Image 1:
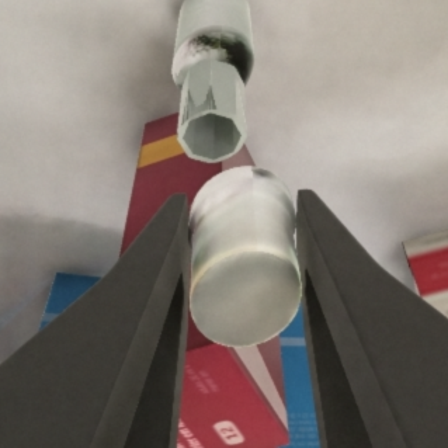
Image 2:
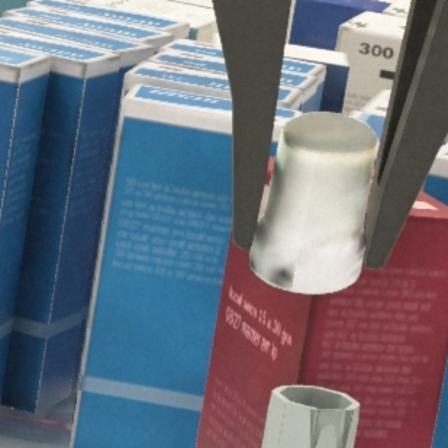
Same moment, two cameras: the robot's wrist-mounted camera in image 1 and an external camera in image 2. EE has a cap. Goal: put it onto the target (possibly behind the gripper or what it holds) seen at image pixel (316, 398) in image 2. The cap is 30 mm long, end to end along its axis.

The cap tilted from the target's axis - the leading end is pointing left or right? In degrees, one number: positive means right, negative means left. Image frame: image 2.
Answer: -1
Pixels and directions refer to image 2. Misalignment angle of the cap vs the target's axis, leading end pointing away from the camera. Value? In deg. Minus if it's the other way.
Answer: 18
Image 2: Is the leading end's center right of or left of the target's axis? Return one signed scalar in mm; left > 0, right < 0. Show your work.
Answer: Leading end at x=304, y=267, target at x=316, y=398
Gap along the axis ≈ 25.3 mm
Pushed straight on, it lands at x=283, y=392
Its miss has a component of 33.7 px left
Scale that way ≈ 5.17 px/mm
Offset = 33.7 / 5.17 = 6.5 mm
=> 6.5
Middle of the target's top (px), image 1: x=211, y=136
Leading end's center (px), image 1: x=241, y=211
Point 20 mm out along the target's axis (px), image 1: x=210, y=194
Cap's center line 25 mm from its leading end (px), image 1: x=244, y=283
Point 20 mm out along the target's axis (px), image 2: x=333, y=299
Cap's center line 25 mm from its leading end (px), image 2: x=326, y=154
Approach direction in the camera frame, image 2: [-0.15, 0.96, 0.22]
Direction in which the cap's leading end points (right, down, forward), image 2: [-0.13, 0.85, 0.50]
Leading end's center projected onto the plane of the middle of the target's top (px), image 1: x=238, y=136
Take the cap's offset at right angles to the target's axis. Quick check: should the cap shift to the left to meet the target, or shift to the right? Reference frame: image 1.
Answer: It should shift to the left.
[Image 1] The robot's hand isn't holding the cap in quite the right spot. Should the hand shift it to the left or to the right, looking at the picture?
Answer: It should shift it to the left.
